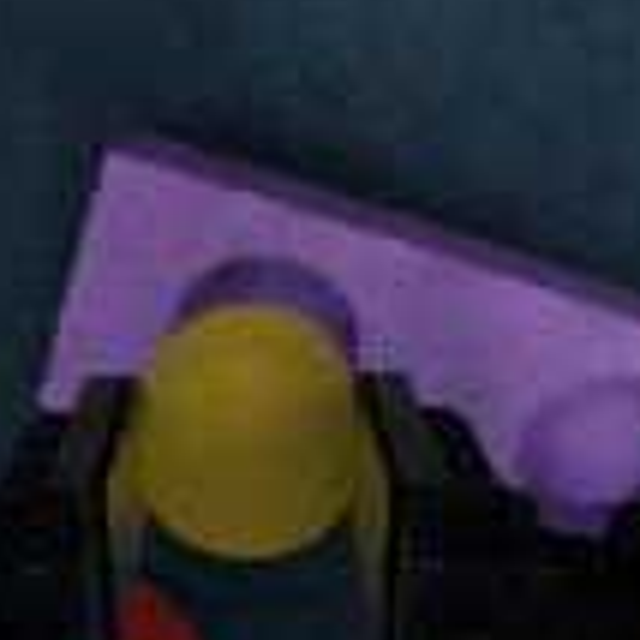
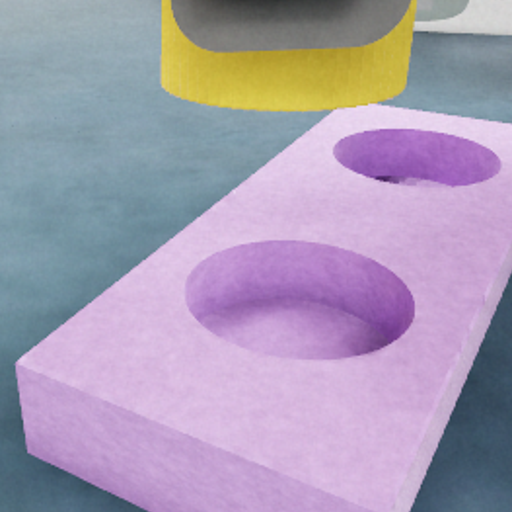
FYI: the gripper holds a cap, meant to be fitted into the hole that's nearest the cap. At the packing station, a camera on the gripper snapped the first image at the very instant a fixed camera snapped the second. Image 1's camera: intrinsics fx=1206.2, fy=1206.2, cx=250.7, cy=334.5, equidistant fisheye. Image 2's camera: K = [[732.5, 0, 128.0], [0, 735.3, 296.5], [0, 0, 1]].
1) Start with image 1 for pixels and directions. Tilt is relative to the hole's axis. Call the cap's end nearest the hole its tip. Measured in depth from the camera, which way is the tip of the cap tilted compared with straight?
Away from the camera
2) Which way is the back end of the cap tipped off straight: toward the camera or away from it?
The back end is tipped toward the camera.
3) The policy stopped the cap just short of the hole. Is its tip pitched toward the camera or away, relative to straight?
Its tip is pitched away from the camera.
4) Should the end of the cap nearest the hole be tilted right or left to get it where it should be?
right
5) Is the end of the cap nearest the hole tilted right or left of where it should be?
left
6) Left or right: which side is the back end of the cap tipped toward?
Right
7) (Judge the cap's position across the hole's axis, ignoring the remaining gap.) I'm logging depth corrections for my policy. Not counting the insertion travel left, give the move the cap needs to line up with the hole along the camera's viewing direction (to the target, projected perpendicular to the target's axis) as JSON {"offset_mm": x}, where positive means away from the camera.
{"offset_mm": 4.6}
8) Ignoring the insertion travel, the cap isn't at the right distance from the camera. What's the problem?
It's too close to the camera.
